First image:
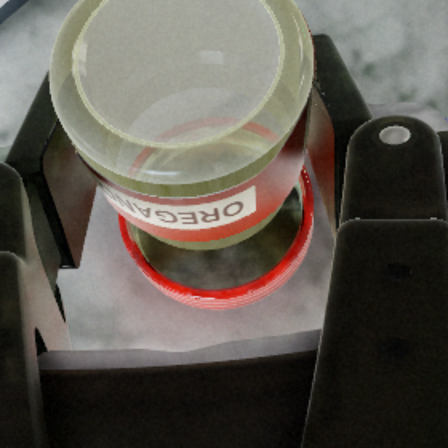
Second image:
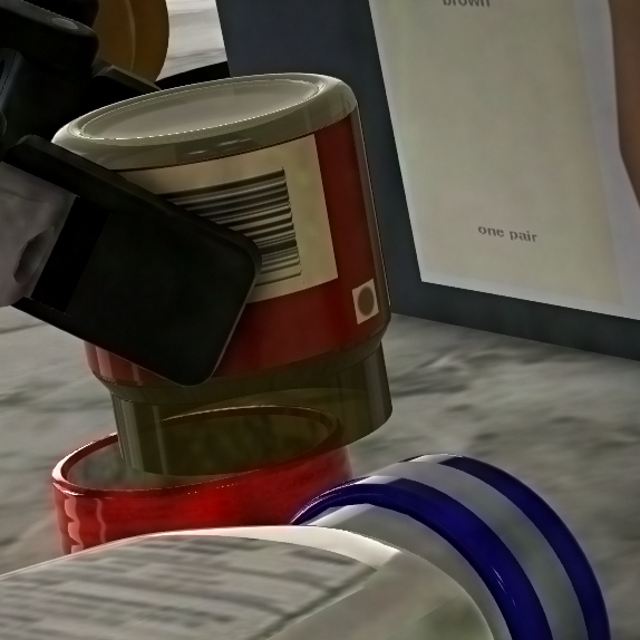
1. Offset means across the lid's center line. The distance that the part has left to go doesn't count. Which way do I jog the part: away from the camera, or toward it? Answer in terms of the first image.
toward

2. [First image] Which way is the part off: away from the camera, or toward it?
away
